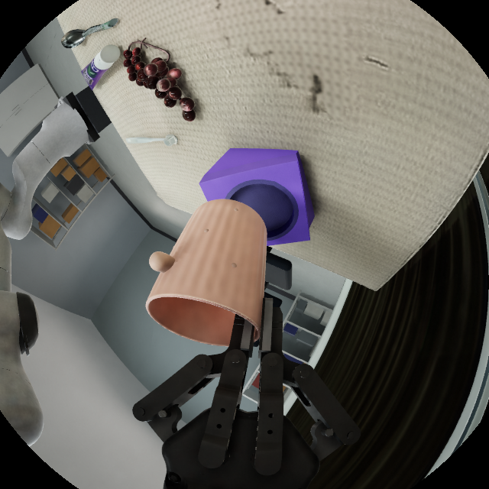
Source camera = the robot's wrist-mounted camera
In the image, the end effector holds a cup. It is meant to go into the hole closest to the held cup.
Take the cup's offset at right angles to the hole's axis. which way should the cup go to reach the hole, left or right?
right
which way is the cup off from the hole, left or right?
left
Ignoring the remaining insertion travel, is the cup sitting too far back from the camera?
No.
